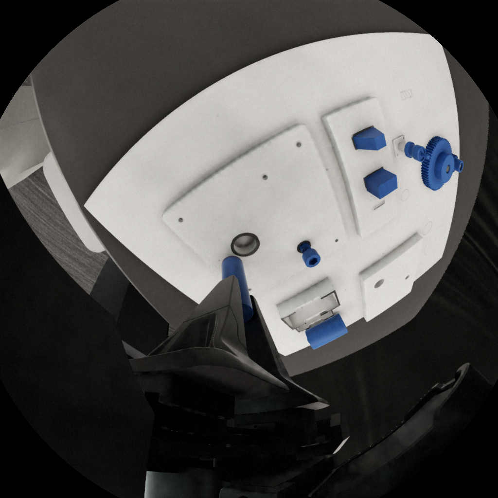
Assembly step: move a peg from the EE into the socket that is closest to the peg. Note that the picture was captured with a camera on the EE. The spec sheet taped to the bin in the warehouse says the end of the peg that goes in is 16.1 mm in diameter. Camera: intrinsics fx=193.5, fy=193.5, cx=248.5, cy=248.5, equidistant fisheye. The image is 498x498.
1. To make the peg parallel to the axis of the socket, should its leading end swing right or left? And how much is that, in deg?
Left, 0.1°
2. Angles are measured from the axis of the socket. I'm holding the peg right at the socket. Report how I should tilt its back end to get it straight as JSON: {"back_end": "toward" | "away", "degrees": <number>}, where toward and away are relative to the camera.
{"back_end": "away", "degrees": 9.5}
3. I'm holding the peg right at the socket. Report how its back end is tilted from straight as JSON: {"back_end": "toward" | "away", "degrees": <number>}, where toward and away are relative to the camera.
{"back_end": "toward", "degrees": 9.5}
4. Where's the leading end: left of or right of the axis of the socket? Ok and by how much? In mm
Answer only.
Left, 12.4 mm
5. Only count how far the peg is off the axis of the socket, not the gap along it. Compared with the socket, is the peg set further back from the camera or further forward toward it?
Further back
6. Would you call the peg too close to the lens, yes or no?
No
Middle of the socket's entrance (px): x=245, y=245
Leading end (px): x=232, y=264
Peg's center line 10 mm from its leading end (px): x=233, y=272
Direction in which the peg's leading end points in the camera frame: [-0.14, -0.46, 0.87]
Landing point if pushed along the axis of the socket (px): x=231, y=257
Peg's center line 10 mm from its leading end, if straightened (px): x=233, y=274
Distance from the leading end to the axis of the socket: 15.2 mm
